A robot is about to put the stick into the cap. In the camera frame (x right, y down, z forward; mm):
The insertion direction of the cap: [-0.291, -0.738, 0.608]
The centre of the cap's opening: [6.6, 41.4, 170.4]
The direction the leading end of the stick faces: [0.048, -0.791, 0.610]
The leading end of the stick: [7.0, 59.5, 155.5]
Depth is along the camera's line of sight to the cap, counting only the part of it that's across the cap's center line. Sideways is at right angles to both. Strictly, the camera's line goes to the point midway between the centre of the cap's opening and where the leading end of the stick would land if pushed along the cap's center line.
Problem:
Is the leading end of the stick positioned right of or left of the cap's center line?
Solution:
left

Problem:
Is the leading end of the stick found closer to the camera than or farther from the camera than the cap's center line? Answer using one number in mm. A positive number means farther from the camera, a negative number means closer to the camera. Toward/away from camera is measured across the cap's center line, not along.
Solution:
-1.1

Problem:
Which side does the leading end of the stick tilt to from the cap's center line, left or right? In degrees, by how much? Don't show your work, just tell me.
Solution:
20 deg right
